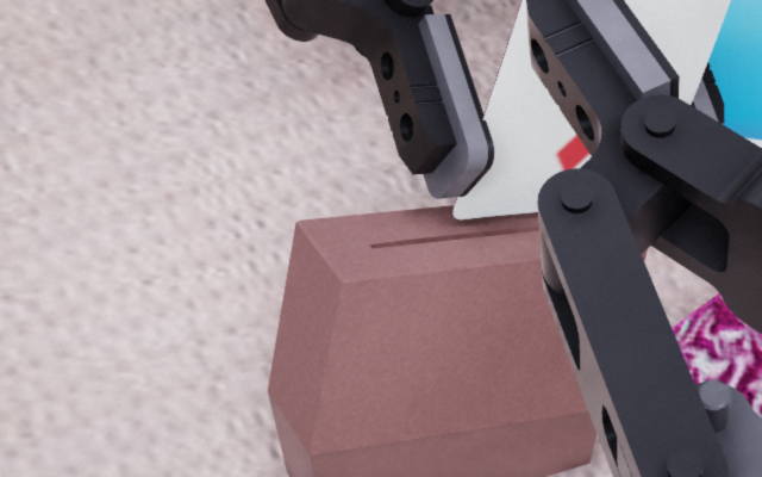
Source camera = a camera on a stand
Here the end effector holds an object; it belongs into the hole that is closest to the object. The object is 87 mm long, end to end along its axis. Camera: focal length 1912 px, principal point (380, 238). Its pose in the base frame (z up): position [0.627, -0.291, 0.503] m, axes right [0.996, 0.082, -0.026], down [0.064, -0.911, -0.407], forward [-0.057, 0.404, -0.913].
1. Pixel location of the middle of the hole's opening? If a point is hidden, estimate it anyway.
(481, 234)
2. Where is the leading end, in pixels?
(553, 210)
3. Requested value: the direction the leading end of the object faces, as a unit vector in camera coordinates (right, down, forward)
[-0.22, 0.77, 0.59]
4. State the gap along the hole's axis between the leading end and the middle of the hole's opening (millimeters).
3.4 mm
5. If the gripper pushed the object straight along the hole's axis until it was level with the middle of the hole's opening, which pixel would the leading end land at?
(550, 222)
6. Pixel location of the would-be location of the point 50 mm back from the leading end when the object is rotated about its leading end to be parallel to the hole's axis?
(600, 20)
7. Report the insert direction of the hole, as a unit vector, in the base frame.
[-0.14, -0.58, -0.80]
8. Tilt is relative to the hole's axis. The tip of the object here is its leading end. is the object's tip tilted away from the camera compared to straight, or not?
yes
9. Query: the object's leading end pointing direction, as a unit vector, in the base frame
[-0.21, -0.48, -0.85]
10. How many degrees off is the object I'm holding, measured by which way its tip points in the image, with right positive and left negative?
-4.5°
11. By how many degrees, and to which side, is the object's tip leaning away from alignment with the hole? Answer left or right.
4.5 degrees, left
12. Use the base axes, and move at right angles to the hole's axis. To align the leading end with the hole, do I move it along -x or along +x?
-x
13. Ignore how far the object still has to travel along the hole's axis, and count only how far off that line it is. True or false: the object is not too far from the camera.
False
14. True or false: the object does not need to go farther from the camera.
True
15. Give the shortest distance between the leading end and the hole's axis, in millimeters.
20.5 mm
